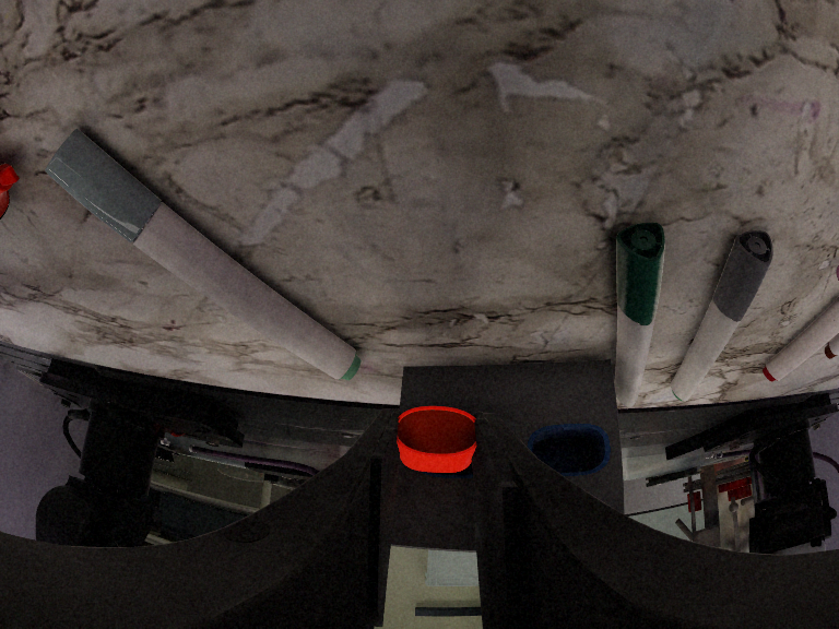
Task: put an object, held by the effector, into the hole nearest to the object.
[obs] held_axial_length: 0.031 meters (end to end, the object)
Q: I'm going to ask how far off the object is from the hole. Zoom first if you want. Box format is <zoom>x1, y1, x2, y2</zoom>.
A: <zoom>350, 340, 550, 540</zoom>
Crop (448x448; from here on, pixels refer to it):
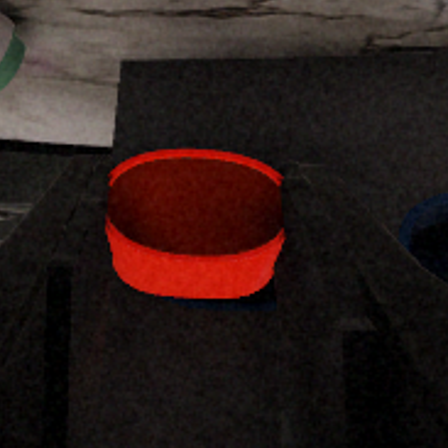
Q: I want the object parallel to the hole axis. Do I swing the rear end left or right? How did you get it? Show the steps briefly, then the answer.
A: Leading end at (194, 248)
30 mm back along its center line: (196, 205)
If it were straight, that would be at (155, 206)
The difference has a component of 40.4 px right
At about 7.64 px/mm, that's 40.4 / 7.64 = 5.3 mm
Its rear end leans asin(5.3 / 30) = 10° that way, so its leading end points left
Answer: Left
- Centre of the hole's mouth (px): (234, 252)
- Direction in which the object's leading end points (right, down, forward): [0.03, 0.52, 0.85]
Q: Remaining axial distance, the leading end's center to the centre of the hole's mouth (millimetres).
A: Hard to tell when looking along the axis: about 0 to 12 mm. A look from the side would settle it.
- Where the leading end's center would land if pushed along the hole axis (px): (198, 252)
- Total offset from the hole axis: 6.2 mm
